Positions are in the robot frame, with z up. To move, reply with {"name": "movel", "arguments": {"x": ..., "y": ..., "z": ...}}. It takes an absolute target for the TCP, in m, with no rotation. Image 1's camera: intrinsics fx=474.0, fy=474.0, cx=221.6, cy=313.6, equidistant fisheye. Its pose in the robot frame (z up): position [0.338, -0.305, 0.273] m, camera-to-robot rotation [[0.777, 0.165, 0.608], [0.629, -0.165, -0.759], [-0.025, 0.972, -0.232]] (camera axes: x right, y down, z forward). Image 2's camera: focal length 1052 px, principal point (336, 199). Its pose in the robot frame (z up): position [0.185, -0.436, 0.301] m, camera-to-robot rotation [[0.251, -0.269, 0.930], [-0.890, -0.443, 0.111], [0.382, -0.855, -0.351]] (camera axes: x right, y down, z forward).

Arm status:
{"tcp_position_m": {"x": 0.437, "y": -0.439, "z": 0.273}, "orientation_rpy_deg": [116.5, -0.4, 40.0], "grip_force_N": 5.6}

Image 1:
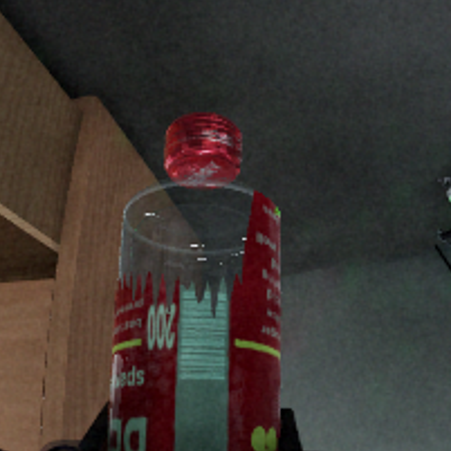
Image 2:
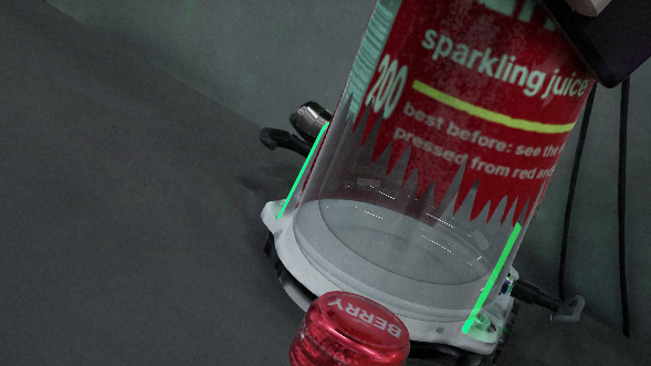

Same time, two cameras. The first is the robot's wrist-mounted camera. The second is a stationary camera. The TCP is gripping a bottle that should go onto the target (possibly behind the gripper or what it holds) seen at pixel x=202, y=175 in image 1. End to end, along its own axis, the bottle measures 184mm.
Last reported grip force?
5.6 N
